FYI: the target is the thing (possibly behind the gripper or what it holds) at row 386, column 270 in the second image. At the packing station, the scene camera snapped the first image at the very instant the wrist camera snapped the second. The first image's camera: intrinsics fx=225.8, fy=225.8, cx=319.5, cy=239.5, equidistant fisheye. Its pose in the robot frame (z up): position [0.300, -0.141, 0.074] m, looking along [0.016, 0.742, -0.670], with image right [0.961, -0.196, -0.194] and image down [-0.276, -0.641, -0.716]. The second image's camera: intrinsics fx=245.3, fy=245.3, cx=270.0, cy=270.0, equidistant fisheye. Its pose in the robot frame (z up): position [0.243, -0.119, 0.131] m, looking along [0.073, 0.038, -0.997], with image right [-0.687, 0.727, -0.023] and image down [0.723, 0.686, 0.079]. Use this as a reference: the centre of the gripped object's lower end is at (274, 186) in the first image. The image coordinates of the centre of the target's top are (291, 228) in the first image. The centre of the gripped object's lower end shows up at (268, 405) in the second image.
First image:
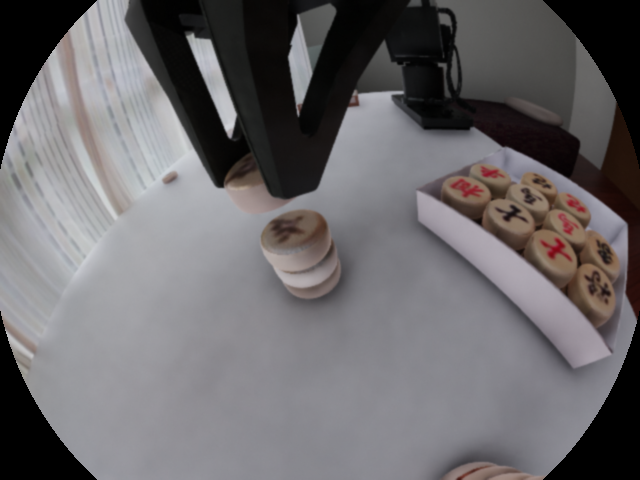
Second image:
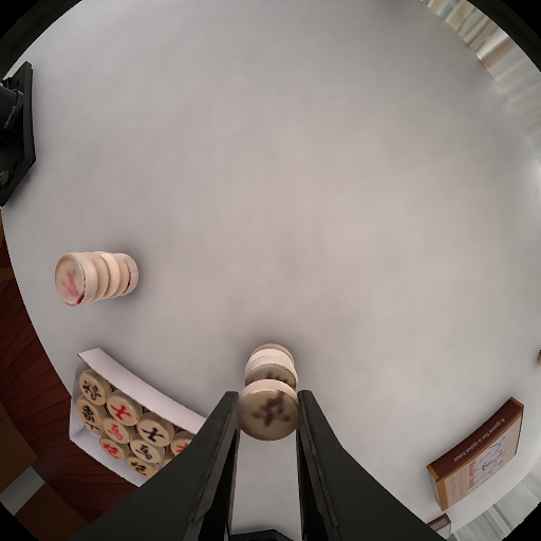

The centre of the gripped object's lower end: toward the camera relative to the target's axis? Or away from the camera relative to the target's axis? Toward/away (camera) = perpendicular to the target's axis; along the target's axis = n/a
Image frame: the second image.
toward
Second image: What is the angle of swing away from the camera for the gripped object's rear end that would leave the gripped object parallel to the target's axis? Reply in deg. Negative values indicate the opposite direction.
+7.9
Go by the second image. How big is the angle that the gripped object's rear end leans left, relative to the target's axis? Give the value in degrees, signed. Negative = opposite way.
-0.3
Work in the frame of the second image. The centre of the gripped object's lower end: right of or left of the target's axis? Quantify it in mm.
left, 1 mm
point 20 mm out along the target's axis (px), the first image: (275, 181)
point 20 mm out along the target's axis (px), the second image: (269, 409)
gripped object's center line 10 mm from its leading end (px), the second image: (267, 417)
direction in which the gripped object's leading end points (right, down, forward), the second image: [0.01, 0.06, 1.00]
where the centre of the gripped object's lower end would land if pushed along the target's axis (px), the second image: (269, 383)
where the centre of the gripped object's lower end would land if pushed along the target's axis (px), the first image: (290, 231)
